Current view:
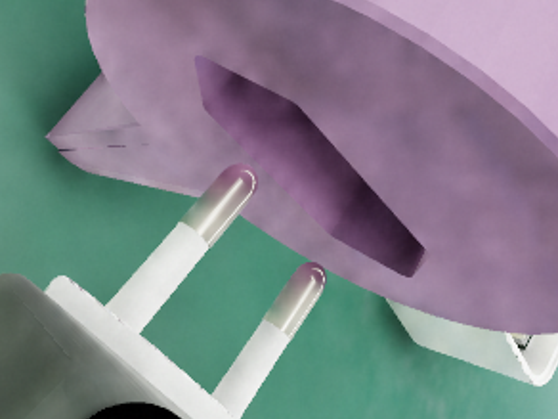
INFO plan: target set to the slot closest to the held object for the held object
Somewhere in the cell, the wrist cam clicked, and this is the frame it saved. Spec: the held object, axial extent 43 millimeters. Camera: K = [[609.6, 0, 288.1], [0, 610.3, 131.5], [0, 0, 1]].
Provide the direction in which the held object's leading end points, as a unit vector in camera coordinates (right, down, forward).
[0.57, -0.71, 0.42]

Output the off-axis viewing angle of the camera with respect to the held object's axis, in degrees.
72 degrees

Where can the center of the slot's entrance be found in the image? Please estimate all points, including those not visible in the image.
[316, 181]

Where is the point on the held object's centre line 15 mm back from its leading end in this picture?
[202, 335]

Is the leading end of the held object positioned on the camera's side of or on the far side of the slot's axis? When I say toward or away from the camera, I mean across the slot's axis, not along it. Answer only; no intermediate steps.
far side

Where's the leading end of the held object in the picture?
[287, 220]

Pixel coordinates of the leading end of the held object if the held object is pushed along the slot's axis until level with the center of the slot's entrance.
[298, 203]

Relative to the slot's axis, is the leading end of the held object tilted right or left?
right

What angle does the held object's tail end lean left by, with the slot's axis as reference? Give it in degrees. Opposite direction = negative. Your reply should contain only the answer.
5

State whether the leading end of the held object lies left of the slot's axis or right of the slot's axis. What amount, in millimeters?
left, 0.4 mm

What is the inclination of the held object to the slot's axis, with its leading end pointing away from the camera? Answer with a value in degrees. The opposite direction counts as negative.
1

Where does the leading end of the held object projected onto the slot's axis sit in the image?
[304, 201]
